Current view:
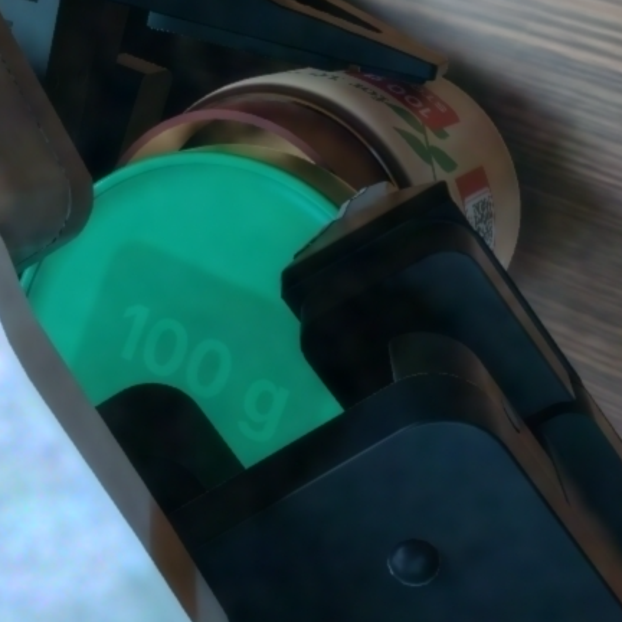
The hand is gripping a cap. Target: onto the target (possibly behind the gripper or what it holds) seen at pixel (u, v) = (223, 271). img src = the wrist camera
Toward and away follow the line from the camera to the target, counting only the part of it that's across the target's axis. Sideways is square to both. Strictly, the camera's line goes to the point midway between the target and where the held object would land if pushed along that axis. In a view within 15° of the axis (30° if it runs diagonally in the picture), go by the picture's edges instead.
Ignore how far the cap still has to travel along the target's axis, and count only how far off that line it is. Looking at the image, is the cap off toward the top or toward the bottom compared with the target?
It's off toward the bottom of the image.
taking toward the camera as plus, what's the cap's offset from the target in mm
+1.7 mm
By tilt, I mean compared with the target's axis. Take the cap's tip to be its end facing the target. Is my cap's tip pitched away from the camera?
Yes.
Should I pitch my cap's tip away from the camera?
No.
